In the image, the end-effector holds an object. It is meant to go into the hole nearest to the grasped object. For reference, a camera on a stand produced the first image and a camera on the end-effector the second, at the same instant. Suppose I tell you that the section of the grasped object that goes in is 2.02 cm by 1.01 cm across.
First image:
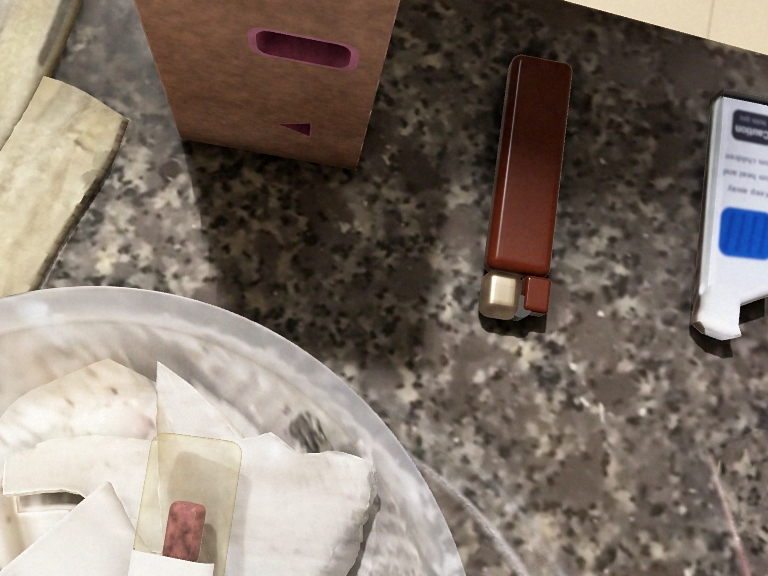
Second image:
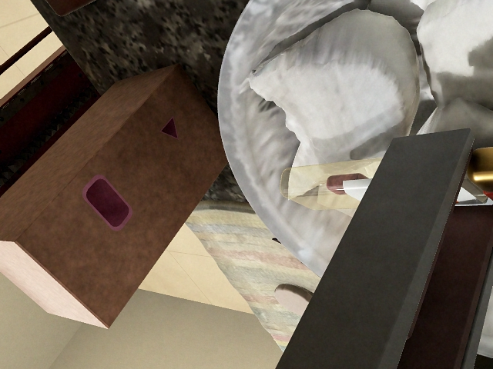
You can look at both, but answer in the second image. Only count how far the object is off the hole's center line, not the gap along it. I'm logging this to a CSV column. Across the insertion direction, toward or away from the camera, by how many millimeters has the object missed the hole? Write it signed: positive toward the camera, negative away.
-14.9
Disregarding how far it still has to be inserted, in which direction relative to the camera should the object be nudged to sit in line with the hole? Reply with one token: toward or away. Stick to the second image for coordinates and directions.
toward
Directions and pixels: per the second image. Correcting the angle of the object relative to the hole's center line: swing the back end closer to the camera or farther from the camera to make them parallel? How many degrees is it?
0 degrees
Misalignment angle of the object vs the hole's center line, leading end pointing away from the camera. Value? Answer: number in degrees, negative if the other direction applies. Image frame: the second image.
0
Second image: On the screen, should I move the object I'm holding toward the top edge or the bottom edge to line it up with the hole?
bottom
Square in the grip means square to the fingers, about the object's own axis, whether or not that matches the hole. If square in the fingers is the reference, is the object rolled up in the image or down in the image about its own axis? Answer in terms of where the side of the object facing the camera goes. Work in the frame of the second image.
down
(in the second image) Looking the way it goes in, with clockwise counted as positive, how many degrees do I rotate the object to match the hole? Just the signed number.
+28
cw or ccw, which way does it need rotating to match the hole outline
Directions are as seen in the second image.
cw
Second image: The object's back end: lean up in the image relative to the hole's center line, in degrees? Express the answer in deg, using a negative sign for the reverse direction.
+2
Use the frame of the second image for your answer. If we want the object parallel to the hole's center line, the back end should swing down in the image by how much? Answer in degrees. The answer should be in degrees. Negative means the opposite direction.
+2
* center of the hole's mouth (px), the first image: [303, 49]
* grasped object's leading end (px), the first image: [198, 436]
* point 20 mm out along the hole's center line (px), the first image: [288, 132]
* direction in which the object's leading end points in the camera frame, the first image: [0.12, -0.98, 0.18]
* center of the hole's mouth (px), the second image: [108, 203]
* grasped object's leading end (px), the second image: [295, 189]
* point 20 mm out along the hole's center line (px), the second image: [136, 202]
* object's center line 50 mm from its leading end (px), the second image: [443, 178]
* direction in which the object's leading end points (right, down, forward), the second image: [-0.72, 0.06, 0.69]
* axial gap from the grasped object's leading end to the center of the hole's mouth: 88.6 mm
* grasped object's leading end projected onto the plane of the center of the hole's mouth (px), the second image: [137, 195]
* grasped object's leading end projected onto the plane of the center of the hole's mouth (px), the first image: [268, 67]
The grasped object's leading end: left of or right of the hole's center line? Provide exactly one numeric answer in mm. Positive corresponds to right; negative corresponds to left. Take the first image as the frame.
-7.2
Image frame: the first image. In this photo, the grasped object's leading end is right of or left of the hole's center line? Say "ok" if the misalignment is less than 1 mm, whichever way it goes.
left
